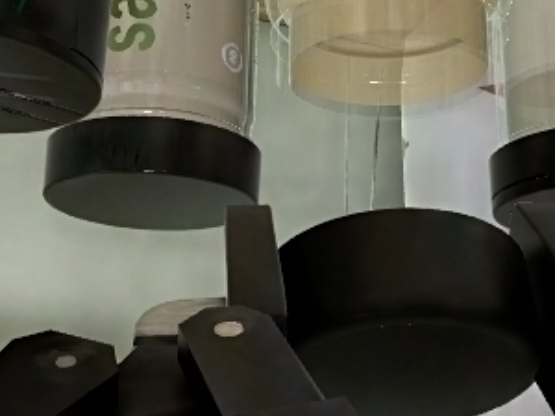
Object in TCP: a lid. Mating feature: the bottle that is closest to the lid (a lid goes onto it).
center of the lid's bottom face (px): (391, 278)
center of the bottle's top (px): (388, 81)
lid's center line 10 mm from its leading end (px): (398, 336)
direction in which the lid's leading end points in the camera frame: [0.00, -0.79, 0.62]
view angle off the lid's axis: 61°
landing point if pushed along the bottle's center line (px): (388, 81)
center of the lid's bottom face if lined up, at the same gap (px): (391, 278)
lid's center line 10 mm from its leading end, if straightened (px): (392, 343)
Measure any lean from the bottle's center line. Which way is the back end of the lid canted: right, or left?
It's canted right.
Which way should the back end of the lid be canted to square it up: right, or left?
It should be canted left.
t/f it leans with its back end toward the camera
true
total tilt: 18°
